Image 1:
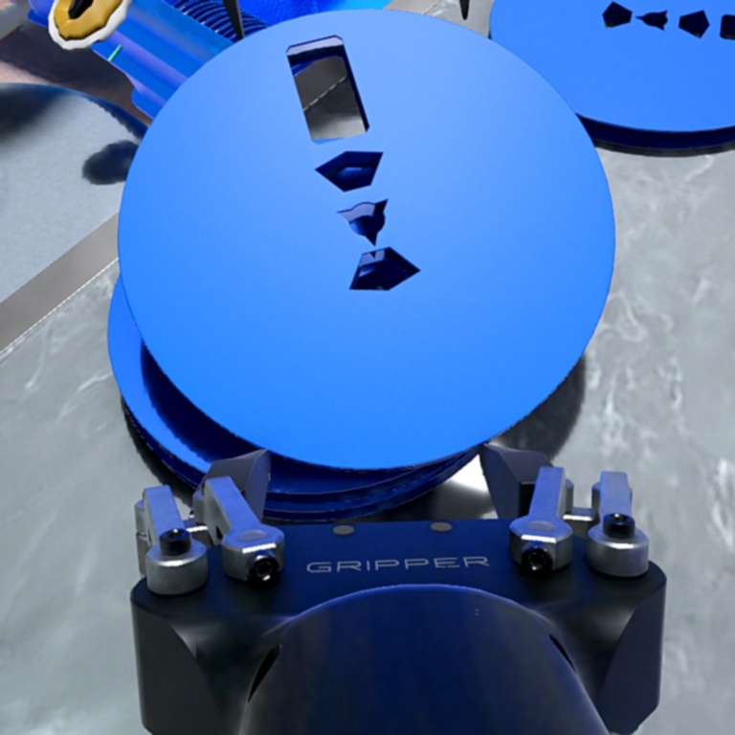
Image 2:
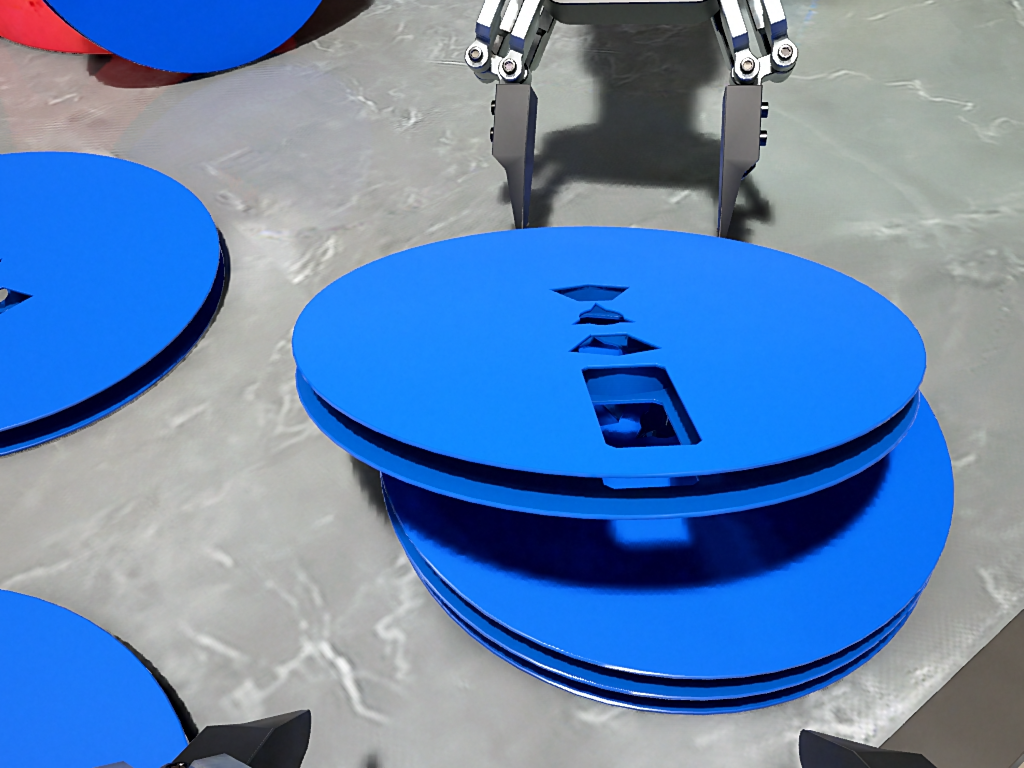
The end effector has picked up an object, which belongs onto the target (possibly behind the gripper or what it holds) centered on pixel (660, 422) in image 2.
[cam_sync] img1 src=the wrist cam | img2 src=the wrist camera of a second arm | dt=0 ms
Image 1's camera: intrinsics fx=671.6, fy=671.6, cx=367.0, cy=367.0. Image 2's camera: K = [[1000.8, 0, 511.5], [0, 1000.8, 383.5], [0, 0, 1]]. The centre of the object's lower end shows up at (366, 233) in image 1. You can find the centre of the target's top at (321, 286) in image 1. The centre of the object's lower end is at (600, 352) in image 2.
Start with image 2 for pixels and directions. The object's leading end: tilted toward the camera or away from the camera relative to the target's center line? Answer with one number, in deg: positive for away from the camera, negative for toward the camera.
-17

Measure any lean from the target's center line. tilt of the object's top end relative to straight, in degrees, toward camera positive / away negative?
-17°
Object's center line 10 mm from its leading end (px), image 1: (366, 221)
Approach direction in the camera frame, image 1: [0.08, 0.51, 0.86]
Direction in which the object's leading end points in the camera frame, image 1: [0.00, 0.23, 0.97]
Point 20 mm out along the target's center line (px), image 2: (668, 376)
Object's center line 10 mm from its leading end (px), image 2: (601, 321)
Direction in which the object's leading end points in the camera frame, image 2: [0.01, 0.90, 0.44]
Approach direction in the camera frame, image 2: [-0.02, 0.72, 0.69]
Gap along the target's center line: 27.8 mm
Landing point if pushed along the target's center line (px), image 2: (593, 417)
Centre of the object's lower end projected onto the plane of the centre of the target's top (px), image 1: (372, 279)
